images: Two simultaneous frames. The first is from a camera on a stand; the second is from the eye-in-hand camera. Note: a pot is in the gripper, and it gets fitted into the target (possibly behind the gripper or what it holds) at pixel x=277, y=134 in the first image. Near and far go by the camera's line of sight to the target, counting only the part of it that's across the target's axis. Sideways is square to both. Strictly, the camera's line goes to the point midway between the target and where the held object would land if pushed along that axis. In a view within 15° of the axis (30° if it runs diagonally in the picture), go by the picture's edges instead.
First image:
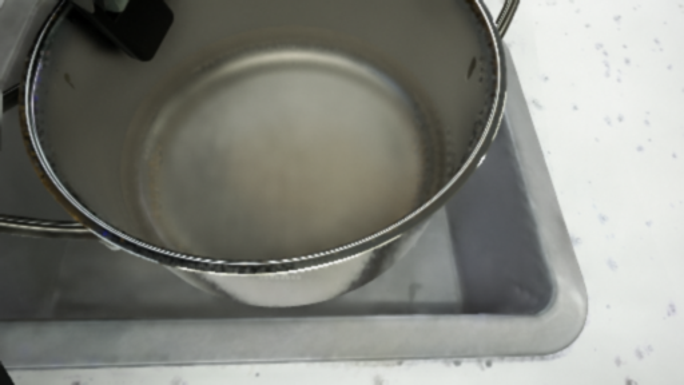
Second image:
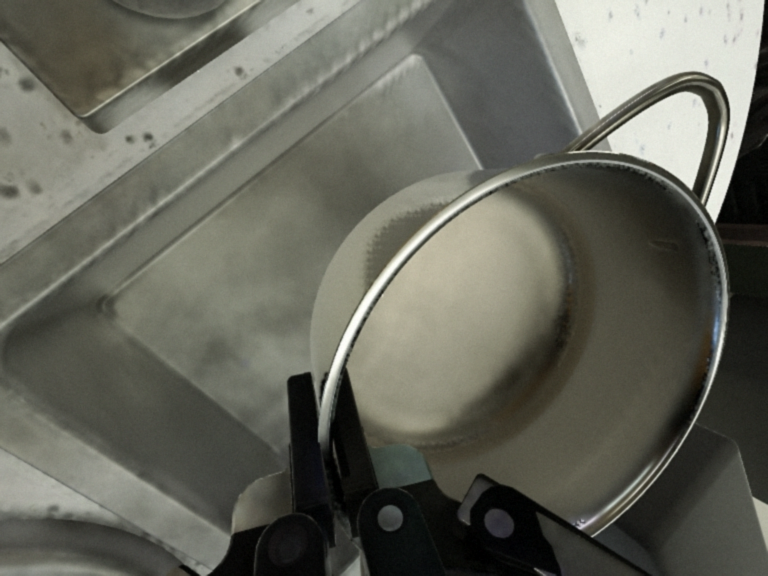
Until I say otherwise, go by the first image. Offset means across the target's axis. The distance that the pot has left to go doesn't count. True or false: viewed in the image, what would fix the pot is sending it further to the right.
False
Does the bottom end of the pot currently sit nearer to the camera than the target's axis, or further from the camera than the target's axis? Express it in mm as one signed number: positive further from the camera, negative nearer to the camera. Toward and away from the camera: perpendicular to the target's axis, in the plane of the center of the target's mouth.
-19
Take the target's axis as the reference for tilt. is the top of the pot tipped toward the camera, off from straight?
yes
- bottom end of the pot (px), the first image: (290, 162)
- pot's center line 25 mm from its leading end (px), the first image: (283, 124)
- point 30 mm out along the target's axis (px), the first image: (279, 86)
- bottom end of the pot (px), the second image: (450, 319)
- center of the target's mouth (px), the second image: (406, 290)
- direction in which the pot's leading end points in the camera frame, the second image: [-0.31, -0.30, 0.90]
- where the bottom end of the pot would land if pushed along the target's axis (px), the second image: (440, 314)
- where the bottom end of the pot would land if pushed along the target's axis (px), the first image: (289, 172)
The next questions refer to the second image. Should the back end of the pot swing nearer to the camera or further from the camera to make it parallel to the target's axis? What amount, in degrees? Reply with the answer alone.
2° further
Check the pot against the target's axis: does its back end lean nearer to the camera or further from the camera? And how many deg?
2° nearer
